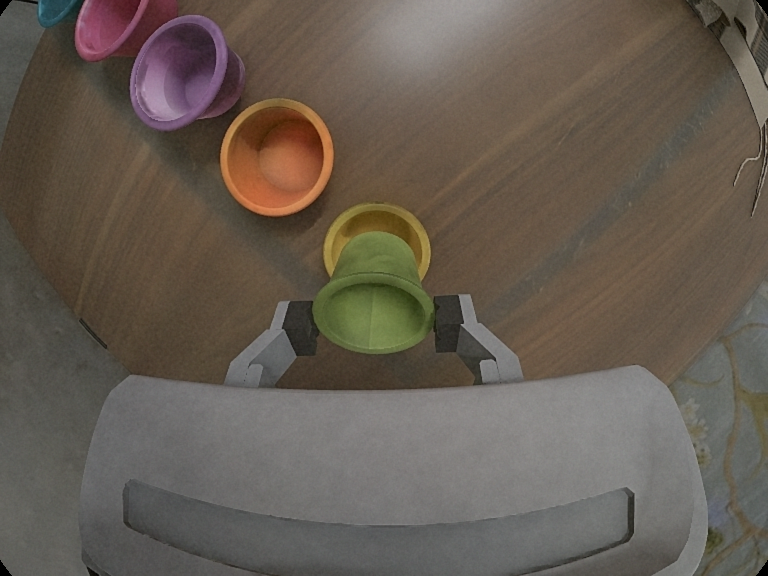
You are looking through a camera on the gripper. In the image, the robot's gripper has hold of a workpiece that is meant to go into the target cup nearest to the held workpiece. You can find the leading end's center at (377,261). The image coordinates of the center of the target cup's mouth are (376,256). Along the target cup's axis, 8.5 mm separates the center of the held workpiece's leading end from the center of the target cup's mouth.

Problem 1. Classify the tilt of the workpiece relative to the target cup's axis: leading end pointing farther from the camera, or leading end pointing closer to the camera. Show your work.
If it were straight, the workpiece would be seen about 20° from end-on
It's seen about 40° from end-on
Its rear end leans 40 - 20 = 20° farther from the camera, so its leading end points closer to the camera
So: closer
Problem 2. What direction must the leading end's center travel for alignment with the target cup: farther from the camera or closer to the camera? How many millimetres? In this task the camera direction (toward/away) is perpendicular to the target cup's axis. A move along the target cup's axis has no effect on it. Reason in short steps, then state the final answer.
Leading end at (377,261), target cup at (376,256)
Gap along the axis ≈ 8.5 mm
Pushed straight in, it lands at (377,255)
Its miss has a component of 0.7 px closer to the camera
Scale that way ≈ 1.85 px/mm
Offset = 0.7 / 1.85 = 0.4 mm
So: 0.4 mm farther
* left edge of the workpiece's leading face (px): (339,258)
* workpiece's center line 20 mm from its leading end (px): (375,290)
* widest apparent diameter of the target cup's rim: 91 px
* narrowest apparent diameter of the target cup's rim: 85 px
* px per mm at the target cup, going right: 2.0
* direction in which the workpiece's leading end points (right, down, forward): [0.02, -0.70, 0.72]
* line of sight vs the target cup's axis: 19°
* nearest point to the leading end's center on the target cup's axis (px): (375,261)
